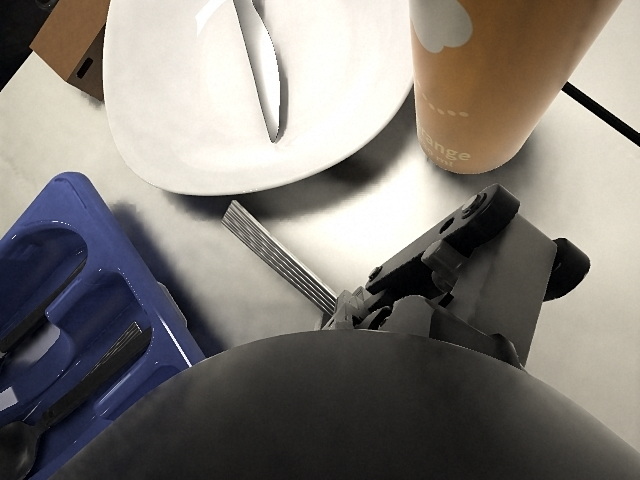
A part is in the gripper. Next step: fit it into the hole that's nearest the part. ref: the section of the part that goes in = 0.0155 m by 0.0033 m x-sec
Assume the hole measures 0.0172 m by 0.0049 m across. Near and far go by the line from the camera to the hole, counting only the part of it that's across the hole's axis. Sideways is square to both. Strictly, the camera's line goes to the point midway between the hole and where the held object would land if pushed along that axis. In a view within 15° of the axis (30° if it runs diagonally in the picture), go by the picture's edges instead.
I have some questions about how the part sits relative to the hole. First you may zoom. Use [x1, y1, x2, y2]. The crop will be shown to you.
[20, 20, 330, 330]
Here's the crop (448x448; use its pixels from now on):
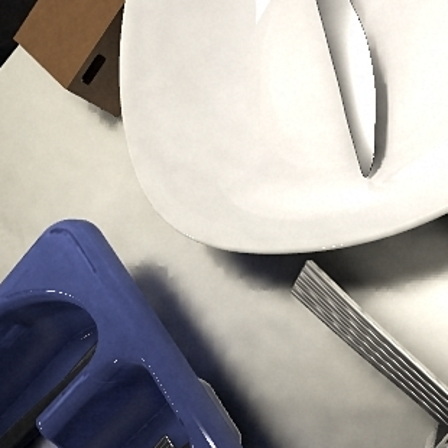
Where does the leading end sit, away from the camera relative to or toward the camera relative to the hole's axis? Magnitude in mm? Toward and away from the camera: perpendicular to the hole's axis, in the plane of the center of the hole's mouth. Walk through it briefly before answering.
Leading end at (299, 275), hole at (93, 69)
Gap along the axis ≈ 177.6 mm
Pushed straight in, it lands at (75, 65)
Its miss has a component of 14.8 px toward the camera
Scale that way ≈ 2.17 px/mm
Offset = 14.8 / 2.17 = 6.8 mm
Final answer: toward, 6.8 mm
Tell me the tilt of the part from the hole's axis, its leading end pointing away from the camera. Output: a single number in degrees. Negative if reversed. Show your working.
If it were straight, the part would be seen about 58° from end-on
It's seen about 55° from end-on
Its rear end leans 58 - 55 = 3° toward the camera, so its leading end points away from the camera
Final answer: +3
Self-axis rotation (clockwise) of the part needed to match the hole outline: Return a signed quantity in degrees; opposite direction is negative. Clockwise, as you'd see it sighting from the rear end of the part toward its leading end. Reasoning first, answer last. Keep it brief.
Across its leading end, its midline runs from (290, 291) to (308, 259)
Matched to the hole, that would run from (288, 290) to (311, 259)
So it's rolled about 11° counterclockwise
Final answer: +11
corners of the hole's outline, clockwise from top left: (98, 52), (106, 58), (88, 85), (79, 80)
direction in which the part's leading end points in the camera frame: [-0.71, -0.60, 0.36]
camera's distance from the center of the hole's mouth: 34.0 cm
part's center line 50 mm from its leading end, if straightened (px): (386, 356)
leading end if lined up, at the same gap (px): (314, 272)
